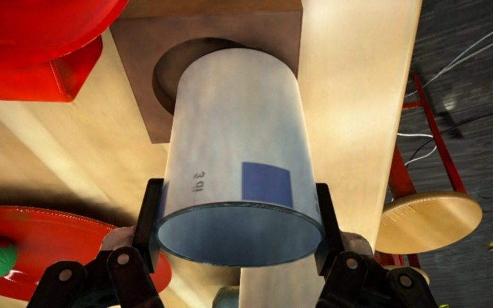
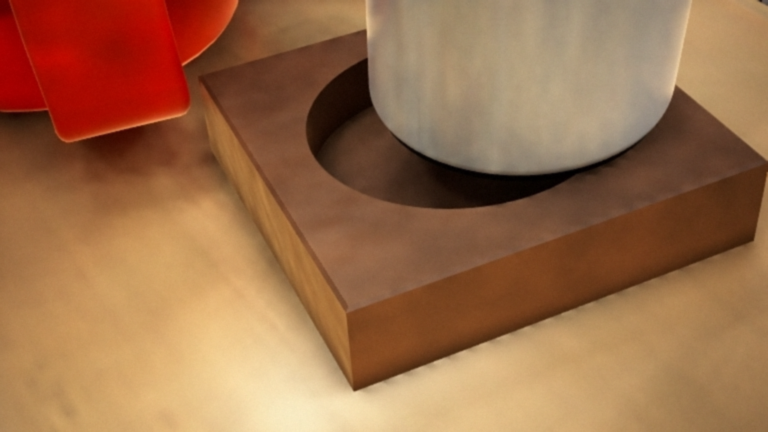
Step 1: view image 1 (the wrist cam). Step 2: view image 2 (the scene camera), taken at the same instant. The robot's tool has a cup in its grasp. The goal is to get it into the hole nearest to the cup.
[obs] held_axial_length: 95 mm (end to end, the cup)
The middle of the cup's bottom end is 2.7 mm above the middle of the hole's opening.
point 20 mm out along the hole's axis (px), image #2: [458, 39]
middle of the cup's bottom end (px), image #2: [519, 88]
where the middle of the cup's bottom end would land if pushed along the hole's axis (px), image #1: [238, 88]
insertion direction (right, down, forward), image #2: [0.05, 0.76, 0.64]
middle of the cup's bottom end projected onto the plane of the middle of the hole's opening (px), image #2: [519, 98]

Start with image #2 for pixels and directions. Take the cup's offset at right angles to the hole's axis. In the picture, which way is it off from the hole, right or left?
right

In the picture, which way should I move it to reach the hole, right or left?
left
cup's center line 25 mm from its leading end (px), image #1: [238, 122]

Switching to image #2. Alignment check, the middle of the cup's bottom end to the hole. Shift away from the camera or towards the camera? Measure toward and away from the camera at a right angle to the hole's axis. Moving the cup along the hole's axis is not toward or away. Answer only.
towards
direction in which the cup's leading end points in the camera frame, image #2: [0.03, 0.72, 0.69]
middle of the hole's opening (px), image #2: [459, 114]

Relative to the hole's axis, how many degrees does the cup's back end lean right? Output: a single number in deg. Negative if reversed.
1

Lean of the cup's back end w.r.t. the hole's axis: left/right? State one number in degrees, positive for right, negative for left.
1
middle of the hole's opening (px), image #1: [212, 88]
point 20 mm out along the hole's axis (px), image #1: [211, 110]
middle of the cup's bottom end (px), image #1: [238, 91]

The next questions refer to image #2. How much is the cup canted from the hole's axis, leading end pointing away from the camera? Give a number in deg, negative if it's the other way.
4

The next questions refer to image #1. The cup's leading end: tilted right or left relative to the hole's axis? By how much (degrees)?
0 degrees
